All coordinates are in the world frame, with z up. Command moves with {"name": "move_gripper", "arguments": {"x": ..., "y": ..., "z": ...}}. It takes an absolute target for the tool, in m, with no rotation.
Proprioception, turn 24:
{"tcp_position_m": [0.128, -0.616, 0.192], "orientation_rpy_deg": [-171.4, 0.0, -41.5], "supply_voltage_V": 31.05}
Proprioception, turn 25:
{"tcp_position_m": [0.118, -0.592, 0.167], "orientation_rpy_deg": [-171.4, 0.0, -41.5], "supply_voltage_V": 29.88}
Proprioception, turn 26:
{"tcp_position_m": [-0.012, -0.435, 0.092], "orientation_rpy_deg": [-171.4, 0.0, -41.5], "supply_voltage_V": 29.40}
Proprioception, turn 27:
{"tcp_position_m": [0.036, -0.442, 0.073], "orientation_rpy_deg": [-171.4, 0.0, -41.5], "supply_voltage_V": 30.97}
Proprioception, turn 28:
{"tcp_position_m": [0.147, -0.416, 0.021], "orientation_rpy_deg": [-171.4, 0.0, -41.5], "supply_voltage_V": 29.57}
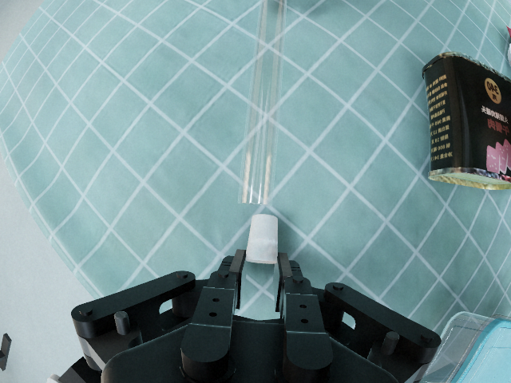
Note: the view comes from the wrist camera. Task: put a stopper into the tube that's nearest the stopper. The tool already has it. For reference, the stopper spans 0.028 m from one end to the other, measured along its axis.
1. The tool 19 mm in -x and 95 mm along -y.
{"name": "move_gripper", "arguments": {"x": 0.128, "y": -0.511, "z": 0.021}}
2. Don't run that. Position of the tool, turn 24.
[0.128, -0.616, 0.192]
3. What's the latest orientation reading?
[-171.4, 0.0, -41.5]
